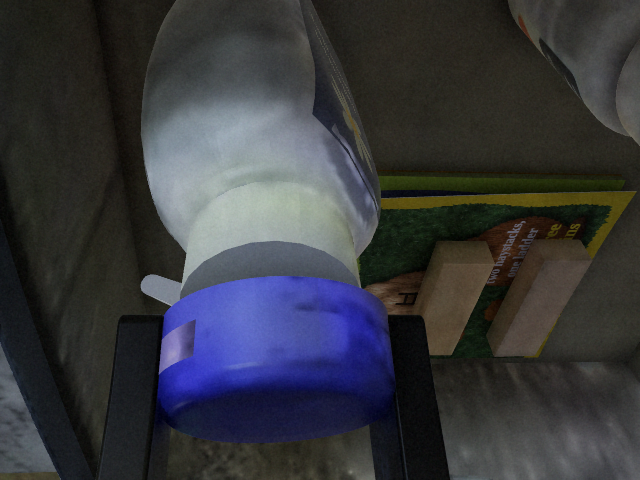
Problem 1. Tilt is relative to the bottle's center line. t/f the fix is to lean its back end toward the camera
true
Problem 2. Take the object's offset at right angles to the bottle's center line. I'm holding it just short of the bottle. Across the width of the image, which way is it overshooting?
To the right.
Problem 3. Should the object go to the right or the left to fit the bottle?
It should go to the left.
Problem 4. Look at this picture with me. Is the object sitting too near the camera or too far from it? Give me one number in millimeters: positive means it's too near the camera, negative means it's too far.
+6.6 mm
